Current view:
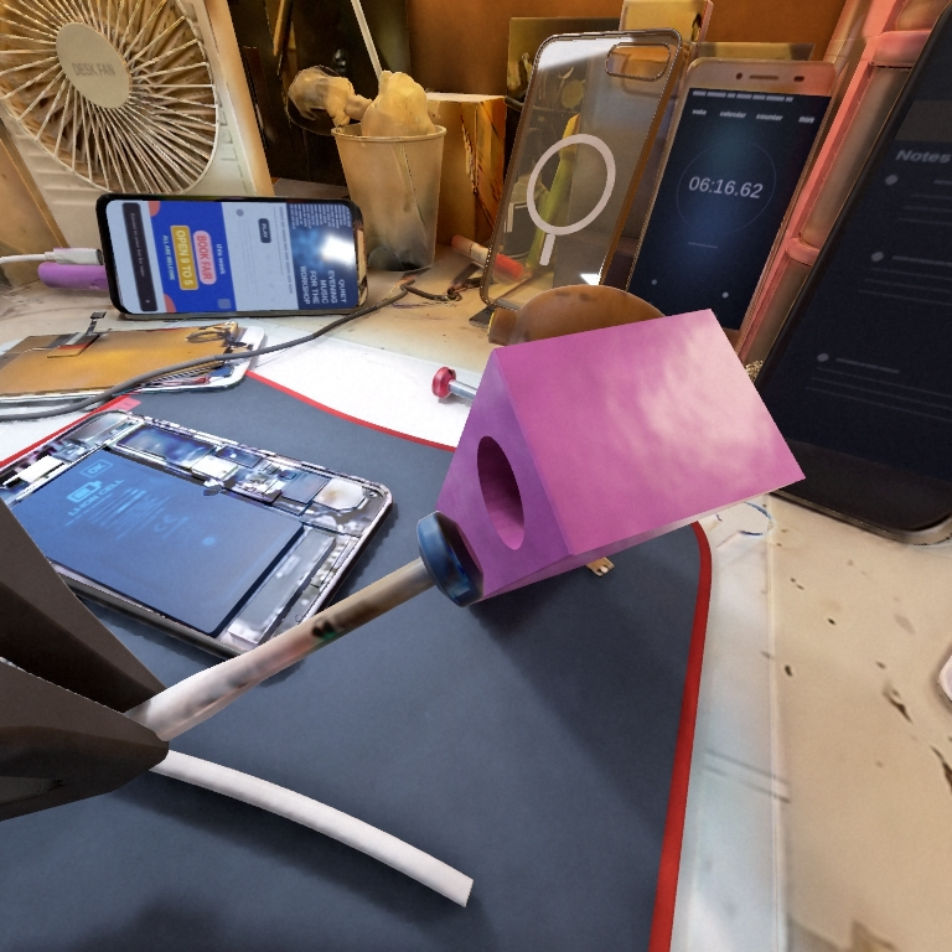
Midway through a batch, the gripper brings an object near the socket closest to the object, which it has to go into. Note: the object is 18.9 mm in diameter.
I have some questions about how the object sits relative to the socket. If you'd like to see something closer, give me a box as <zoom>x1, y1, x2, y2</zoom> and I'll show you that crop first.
<zoom>100, 320, 690, 910</zoom>
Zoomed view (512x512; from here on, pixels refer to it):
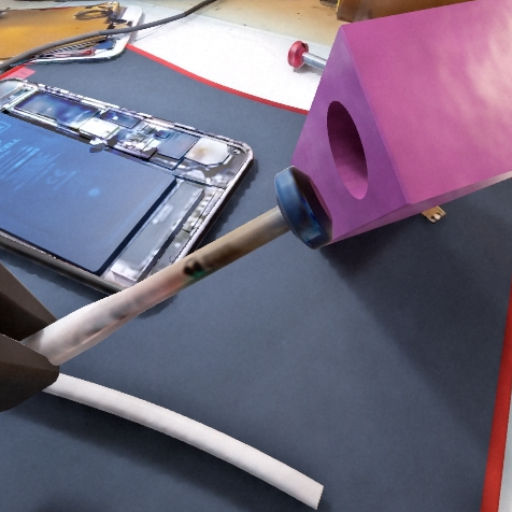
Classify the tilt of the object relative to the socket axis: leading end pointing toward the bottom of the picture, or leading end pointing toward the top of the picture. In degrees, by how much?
12 degrees up
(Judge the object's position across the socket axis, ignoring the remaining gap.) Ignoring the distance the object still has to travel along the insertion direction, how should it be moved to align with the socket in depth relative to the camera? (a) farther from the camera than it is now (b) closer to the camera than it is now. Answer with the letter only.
b
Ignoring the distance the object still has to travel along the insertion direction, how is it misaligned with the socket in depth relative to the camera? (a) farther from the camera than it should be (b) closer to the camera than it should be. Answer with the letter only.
a
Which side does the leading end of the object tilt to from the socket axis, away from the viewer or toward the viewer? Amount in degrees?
18 degrees toward
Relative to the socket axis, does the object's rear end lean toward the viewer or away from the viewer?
away
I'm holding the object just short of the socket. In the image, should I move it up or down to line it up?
up
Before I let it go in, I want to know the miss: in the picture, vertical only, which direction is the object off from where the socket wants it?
Down
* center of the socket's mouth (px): (345, 150)
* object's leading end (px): (320, 198)
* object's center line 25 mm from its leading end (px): (222, 250)
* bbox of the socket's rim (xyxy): [327, 100, 367, 199]
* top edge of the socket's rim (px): (331, 102)
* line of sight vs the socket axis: 72 degrees
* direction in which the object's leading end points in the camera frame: [0.88, -0.48, -0.01]
